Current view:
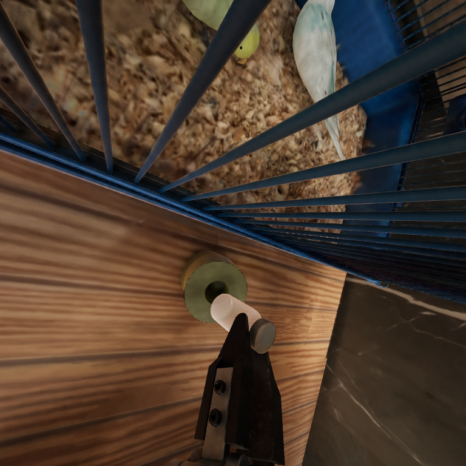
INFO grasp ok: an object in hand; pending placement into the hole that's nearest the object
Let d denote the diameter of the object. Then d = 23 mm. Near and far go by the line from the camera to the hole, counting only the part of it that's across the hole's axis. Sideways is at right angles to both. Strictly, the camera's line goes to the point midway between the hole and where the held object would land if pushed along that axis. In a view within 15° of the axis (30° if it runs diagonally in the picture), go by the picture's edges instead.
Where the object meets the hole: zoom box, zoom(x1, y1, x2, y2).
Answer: zoom(160, 240, 290, 370)
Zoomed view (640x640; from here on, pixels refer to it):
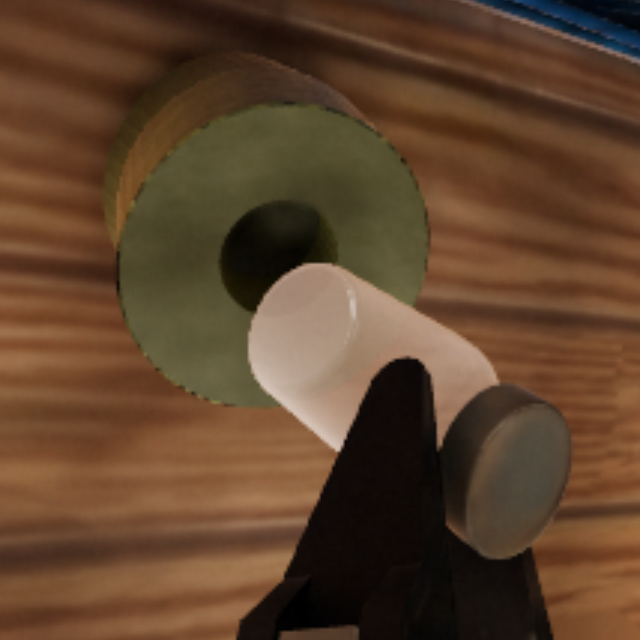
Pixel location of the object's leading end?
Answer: (302, 326)
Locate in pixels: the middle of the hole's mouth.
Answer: (279, 258)
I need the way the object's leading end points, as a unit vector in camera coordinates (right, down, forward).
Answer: [-0.59, -0.06, 0.80]
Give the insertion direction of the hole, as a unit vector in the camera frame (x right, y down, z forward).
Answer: [-0.25, -0.10, 0.96]
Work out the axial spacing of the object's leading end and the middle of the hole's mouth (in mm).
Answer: 31 mm
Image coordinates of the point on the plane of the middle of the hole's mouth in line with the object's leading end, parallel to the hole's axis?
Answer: (273, 253)
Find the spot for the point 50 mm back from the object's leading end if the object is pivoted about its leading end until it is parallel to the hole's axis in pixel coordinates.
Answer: (383, 528)
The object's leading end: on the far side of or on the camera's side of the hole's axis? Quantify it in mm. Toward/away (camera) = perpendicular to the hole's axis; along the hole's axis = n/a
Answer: Camera's side, 2 mm
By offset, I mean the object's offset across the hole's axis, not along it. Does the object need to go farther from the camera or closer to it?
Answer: Farther from the camera, by 2 mm.
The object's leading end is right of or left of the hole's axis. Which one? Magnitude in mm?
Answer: Left, 1 mm
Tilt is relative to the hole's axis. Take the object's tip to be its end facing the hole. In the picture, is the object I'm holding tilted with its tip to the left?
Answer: Yes
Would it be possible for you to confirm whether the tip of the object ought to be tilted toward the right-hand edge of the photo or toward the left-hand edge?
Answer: It ought to be tilted toward the right-hand edge.
